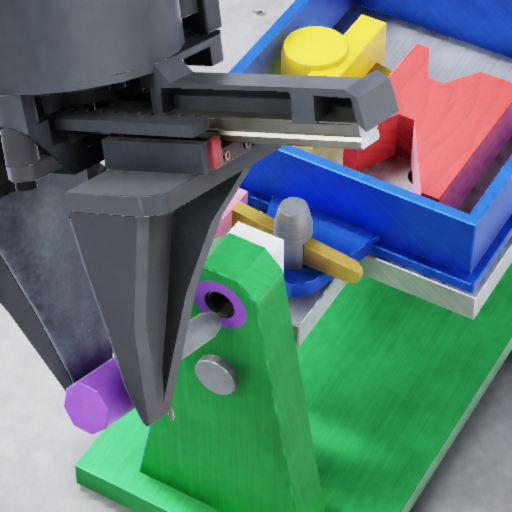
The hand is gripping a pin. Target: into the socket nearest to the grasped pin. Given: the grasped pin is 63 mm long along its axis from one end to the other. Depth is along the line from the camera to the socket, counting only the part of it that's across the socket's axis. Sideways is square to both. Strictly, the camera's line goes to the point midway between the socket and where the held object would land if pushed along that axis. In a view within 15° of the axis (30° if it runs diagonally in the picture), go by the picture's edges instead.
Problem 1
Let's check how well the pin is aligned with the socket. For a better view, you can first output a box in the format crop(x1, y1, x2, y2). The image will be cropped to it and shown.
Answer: crop(170, 270, 280, 380)
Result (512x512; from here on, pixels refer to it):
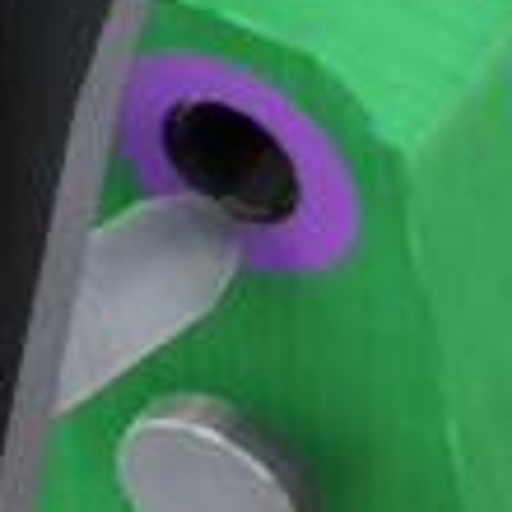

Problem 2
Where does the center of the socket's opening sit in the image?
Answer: (231, 160)

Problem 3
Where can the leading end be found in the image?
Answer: (204, 235)

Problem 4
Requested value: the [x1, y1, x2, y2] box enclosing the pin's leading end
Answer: [159, 185, 249, 284]

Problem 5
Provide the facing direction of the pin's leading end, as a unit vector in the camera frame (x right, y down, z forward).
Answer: [0.51, -0.34, 0.79]

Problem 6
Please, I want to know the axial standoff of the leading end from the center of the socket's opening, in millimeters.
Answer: 3.4

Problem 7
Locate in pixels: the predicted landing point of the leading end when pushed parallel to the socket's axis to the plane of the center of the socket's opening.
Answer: (231, 199)

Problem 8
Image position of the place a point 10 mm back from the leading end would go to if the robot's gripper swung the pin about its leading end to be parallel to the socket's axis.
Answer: (123, 340)

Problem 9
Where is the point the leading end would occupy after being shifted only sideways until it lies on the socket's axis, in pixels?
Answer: (204, 195)

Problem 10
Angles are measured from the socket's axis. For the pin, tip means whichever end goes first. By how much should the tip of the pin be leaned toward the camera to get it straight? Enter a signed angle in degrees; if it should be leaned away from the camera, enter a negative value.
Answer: 16°

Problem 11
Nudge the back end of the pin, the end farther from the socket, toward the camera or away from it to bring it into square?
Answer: Away from it

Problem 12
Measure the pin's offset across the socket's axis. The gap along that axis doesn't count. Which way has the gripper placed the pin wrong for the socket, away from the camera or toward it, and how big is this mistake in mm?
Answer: Away from the camera, 3.4 mm.

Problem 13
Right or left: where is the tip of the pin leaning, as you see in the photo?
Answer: right
